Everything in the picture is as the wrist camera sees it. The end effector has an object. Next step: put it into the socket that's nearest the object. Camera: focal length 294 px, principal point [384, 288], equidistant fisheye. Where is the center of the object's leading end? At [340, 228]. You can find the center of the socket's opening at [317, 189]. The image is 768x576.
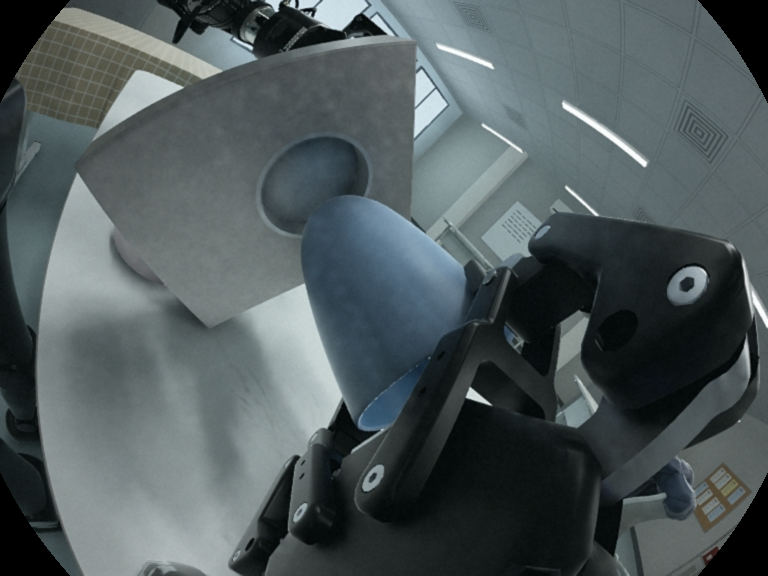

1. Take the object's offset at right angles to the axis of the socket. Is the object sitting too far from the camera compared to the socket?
Yes
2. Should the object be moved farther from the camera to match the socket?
No
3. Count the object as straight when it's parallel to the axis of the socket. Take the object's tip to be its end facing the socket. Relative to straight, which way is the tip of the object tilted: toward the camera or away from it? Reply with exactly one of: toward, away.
away
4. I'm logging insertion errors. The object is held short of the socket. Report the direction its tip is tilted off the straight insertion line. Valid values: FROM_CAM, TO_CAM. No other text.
FROM_CAM
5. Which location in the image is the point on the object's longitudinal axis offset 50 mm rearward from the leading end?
[376, 283]
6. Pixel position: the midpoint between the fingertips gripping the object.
[423, 333]
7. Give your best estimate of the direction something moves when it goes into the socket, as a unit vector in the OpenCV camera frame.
[-0.48, -0.72, 0.50]
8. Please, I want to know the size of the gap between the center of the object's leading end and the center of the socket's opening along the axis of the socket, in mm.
3.2 mm
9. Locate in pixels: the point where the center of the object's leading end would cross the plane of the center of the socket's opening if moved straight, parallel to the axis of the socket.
[338, 225]
